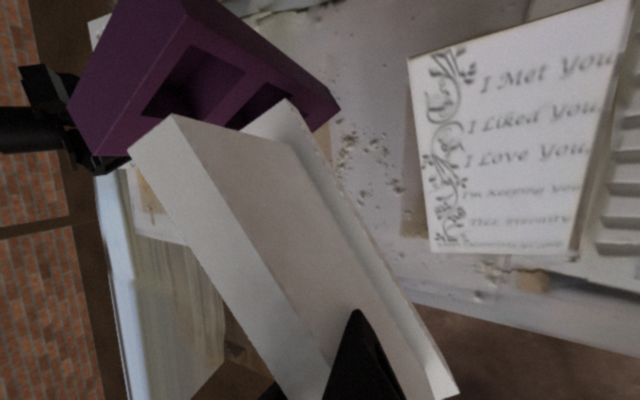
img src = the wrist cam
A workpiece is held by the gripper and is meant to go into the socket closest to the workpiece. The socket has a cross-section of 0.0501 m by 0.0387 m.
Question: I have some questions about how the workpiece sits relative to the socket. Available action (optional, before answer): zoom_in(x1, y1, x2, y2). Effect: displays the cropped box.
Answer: zoom_in(90, 30, 400, 340)
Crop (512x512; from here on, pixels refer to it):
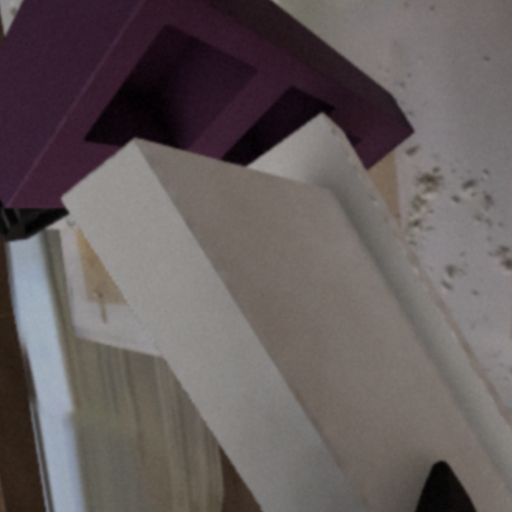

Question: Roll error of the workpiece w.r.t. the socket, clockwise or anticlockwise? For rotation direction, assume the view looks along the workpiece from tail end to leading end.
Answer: clockwise

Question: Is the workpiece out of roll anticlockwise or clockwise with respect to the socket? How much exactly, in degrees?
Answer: clockwise, 12°

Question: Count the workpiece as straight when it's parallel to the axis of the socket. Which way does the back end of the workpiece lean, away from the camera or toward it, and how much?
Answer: Away from the camera, 6 degrees.

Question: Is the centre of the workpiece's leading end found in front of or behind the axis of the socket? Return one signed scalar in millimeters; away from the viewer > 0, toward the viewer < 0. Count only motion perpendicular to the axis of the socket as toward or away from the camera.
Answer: +0.6

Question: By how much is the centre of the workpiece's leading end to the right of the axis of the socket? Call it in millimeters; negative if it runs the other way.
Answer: +2.0

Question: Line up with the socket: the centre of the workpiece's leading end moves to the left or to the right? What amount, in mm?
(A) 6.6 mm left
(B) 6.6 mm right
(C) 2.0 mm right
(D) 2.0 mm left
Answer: D

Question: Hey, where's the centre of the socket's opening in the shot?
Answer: (279, 133)

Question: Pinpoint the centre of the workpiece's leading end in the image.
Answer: (293, 148)

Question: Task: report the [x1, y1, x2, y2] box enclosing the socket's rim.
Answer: [218, 85, 336, 168]

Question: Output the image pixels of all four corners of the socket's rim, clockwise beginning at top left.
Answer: (291, 85), (336, 107), (270, 168), (218, 161)

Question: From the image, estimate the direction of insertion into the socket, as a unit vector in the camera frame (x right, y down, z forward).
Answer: [-0.52, -0.85, 0.05]

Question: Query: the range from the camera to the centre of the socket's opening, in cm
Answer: 20.5 cm

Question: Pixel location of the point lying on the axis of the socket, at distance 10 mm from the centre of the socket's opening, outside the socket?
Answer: (290, 150)

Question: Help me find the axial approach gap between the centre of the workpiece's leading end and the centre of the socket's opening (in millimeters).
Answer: 9.9 mm

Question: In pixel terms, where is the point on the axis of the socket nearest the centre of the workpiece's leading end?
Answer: (289, 150)

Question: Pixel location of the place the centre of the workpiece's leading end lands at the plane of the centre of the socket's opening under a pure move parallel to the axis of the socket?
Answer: (283, 131)
